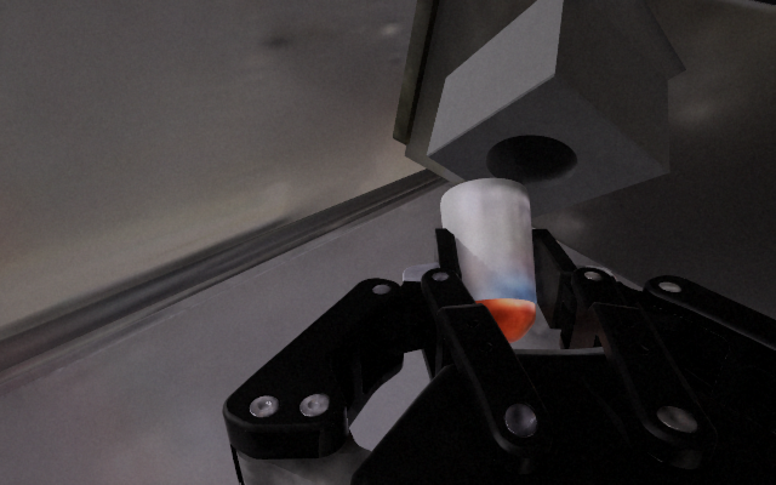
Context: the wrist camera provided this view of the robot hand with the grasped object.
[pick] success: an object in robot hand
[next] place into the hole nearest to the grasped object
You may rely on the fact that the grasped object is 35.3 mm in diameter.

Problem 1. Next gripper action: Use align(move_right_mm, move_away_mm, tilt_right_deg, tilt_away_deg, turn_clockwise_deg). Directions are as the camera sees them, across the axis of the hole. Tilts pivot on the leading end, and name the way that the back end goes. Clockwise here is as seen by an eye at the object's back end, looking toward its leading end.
align(16.3, -1.6, -13, -5, 0)

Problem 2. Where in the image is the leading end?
(483, 198)

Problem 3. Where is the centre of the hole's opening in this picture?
(530, 164)

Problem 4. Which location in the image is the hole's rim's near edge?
(536, 135)

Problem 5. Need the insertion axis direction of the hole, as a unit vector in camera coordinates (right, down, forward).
[0.24, -0.89, 0.39]

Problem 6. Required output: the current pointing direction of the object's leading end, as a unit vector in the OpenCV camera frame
[0.00, -0.93, 0.36]

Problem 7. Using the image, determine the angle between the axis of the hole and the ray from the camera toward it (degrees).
54°

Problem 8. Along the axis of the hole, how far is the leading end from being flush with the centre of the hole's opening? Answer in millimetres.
18.1 mm

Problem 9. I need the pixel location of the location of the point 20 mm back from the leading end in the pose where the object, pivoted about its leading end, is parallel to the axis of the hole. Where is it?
(475, 241)

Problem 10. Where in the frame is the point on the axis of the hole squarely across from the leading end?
(525, 201)

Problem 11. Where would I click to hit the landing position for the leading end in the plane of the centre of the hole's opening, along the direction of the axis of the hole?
(489, 162)
